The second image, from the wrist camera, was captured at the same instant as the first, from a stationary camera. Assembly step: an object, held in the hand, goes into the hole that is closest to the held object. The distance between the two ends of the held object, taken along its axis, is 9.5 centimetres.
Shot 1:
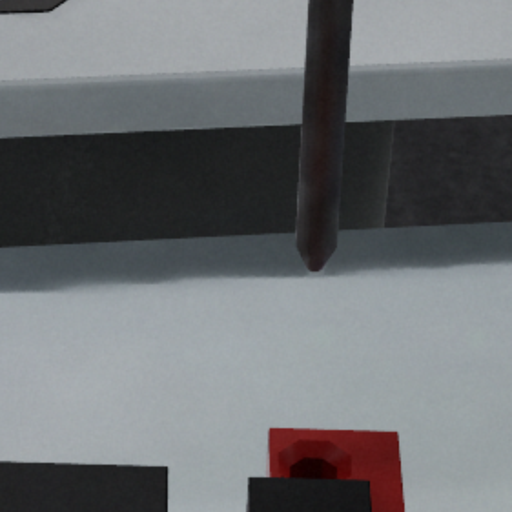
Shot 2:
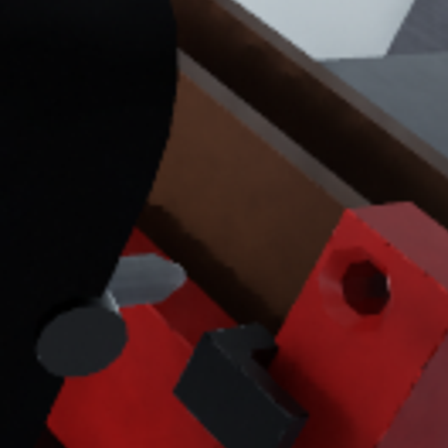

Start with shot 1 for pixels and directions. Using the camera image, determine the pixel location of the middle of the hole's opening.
[314, 464]
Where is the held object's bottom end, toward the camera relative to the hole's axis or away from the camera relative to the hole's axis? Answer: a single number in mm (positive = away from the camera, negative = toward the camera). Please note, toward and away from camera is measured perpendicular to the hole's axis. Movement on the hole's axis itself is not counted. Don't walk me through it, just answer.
5.2
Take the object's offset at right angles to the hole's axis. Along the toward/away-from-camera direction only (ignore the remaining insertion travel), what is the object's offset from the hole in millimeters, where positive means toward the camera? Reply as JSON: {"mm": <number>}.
{"mm": -5.2}
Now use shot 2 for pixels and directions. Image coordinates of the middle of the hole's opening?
[355, 290]
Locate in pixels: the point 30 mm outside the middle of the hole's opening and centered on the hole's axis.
[196, 315]
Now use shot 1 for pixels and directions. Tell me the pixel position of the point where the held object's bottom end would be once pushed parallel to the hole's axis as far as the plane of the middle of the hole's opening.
[300, 441]
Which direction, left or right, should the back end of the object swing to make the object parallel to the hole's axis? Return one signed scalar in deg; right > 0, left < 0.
1
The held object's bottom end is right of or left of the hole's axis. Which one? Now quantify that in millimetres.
left, 2.5 mm
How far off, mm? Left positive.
2.5 mm
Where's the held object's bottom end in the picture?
[314, 268]
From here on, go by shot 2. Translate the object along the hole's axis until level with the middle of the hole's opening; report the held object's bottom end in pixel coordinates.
[361, 249]
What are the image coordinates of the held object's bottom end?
[180, 274]
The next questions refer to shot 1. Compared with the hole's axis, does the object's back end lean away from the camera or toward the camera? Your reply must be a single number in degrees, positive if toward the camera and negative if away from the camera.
0
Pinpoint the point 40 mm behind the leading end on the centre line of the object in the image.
[328, 37]
